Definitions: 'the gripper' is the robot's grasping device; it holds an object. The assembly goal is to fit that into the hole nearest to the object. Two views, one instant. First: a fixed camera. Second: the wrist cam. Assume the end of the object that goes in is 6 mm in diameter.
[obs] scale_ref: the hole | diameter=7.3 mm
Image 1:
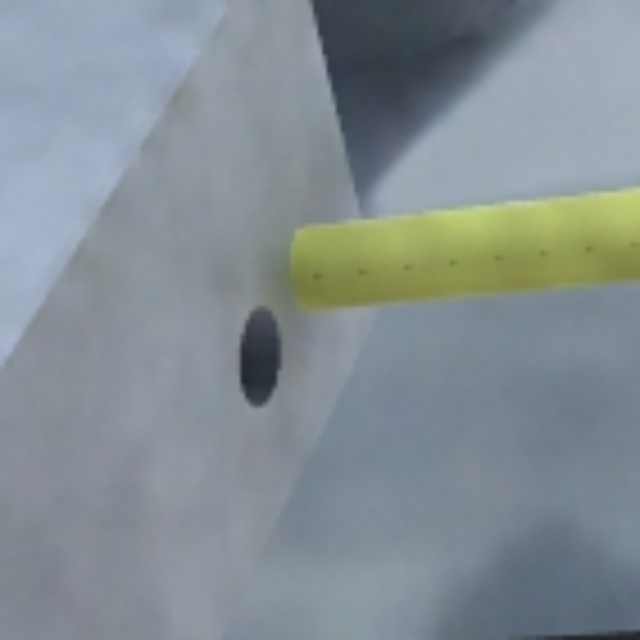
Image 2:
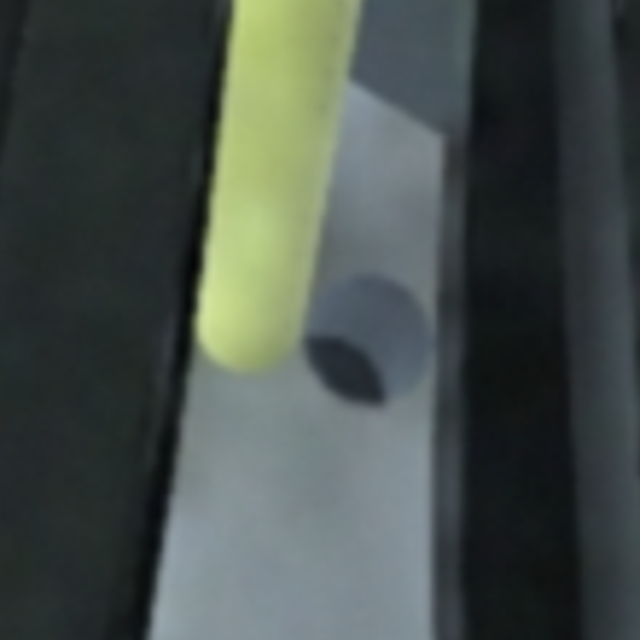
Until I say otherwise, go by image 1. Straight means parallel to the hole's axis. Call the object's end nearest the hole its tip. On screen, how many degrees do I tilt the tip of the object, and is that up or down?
6°, up
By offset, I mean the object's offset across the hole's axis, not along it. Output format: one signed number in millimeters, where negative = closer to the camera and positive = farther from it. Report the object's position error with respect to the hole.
3.0
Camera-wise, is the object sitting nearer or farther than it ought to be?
farther
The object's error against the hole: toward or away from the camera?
Away
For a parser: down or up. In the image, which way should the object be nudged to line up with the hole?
down
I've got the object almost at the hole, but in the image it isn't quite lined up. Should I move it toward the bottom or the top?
bottom
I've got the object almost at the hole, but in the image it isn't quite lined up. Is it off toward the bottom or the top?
top
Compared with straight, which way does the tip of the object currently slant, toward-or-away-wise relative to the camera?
Toward the camera
